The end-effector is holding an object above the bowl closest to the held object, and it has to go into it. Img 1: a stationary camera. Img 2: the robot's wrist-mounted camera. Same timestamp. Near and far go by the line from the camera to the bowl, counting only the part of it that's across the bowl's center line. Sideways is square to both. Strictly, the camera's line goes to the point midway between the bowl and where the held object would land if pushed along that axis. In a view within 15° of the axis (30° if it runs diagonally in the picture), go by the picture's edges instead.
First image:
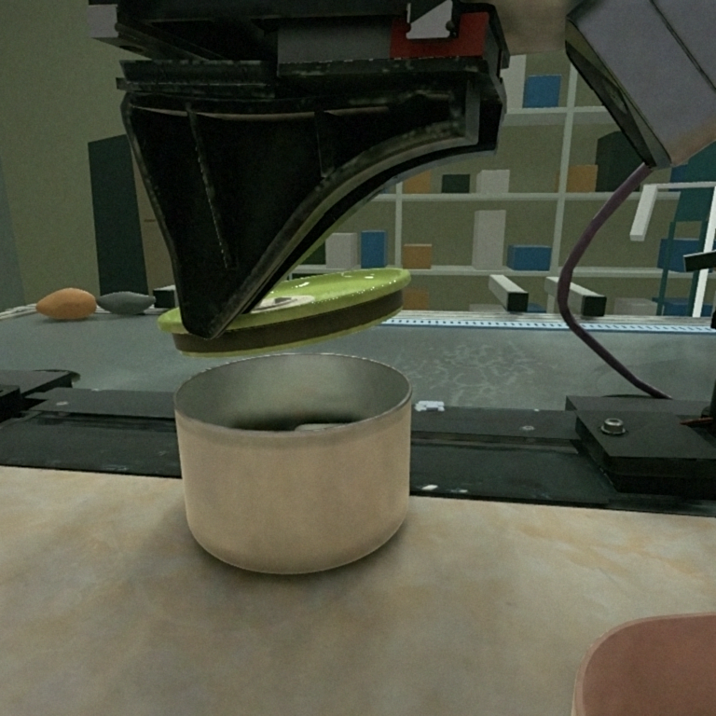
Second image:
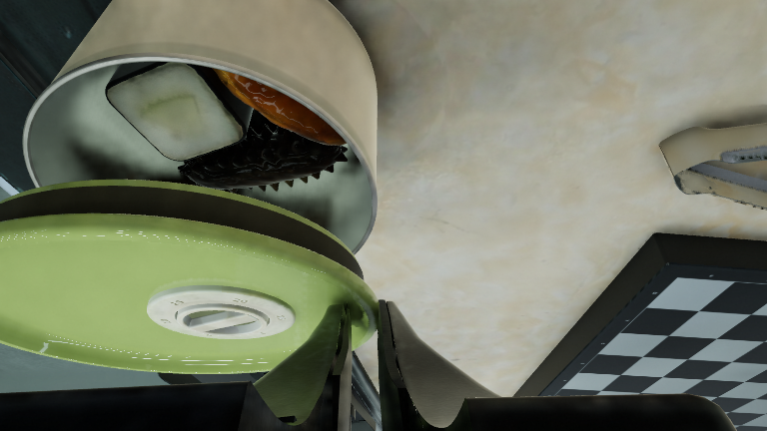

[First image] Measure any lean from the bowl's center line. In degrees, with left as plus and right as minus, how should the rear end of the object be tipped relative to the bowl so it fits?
-9.5°
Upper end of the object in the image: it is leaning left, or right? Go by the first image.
left
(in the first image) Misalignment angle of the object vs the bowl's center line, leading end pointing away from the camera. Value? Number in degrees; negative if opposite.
-1.6
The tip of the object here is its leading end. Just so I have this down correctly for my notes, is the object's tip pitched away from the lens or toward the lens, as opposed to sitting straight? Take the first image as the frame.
Toward
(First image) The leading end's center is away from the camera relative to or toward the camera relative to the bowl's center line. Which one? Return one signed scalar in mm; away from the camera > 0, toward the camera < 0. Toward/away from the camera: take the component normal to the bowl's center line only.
1
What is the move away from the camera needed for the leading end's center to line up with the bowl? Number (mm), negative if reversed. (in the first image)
-1
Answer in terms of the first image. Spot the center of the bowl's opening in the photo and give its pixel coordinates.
(295, 386)
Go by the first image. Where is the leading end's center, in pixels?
(292, 324)
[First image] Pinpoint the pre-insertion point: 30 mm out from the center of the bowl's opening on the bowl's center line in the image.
(293, 326)
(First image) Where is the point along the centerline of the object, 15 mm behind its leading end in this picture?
(286, 293)
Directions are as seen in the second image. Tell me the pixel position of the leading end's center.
(188, 277)
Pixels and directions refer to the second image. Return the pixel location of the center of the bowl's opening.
(213, 201)
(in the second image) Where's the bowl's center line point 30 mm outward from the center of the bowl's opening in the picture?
(189, 274)
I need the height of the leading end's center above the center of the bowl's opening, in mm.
31 mm
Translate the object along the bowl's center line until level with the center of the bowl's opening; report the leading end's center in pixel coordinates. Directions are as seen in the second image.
(212, 202)
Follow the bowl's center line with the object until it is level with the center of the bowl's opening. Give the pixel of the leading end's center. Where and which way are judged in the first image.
(294, 385)
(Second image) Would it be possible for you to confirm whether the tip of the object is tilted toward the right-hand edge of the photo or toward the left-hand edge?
It is tilted toward the left-hand edge.
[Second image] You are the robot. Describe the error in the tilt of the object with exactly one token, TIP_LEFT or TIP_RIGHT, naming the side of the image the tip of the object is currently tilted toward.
TIP_LEFT
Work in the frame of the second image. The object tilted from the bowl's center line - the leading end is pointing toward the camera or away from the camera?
Toward
